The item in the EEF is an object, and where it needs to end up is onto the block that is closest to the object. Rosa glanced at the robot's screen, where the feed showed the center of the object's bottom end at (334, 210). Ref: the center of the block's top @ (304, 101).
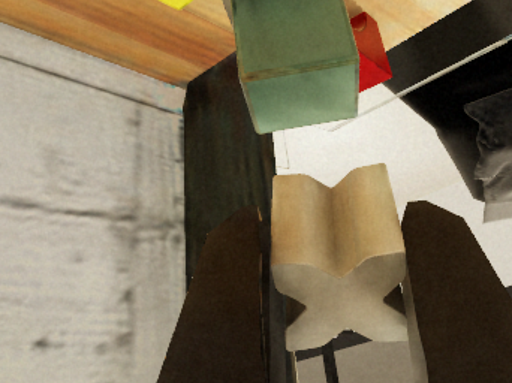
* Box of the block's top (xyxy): [238, 59, 361, 136]
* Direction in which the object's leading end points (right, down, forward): [-0.01, -0.46, 0.89]
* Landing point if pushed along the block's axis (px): (313, 100)
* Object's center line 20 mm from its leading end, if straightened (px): (352, 305)
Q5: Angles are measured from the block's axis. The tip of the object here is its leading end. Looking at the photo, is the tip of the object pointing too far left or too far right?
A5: It's pointing too far right.
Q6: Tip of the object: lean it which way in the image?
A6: Left
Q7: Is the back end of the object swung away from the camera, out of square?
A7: No
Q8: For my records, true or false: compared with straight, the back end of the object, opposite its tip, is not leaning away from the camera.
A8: True
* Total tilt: 28°
